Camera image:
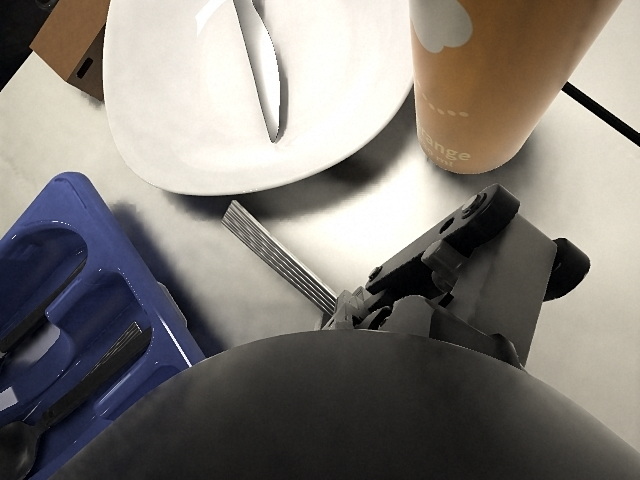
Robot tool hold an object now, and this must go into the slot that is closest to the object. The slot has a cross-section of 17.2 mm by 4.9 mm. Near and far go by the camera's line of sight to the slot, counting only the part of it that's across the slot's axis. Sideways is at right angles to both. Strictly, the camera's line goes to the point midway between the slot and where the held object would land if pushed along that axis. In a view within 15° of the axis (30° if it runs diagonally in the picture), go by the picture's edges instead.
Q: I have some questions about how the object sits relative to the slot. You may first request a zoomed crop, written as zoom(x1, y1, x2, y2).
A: zoom(10, 20, 320, 330)
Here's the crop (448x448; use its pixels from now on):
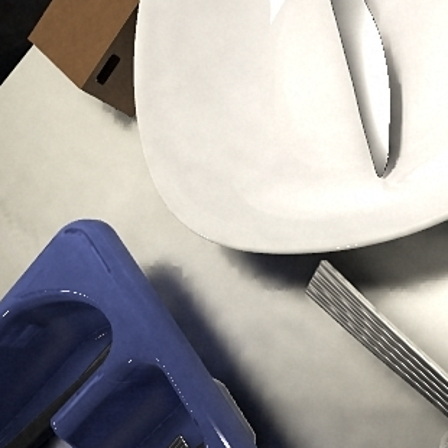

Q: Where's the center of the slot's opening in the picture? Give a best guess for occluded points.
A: (107, 69)

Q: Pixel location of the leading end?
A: (314, 275)

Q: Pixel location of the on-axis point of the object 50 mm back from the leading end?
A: (399, 353)

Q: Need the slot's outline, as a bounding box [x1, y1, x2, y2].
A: [94, 52, 121, 85]

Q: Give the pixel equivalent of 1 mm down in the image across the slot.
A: 1.9

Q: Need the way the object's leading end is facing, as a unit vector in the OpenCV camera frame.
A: [-0.71, -0.60, 0.36]

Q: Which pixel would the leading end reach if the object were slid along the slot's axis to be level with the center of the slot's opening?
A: (89, 65)

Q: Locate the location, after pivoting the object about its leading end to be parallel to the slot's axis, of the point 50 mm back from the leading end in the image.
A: (400, 356)

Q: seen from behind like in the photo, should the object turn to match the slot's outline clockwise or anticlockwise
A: clockwise

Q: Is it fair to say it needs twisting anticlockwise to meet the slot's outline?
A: No

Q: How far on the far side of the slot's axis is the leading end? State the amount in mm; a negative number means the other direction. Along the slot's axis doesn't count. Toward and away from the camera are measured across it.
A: -6.8

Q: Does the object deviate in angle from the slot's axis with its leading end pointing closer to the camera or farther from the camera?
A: Farther
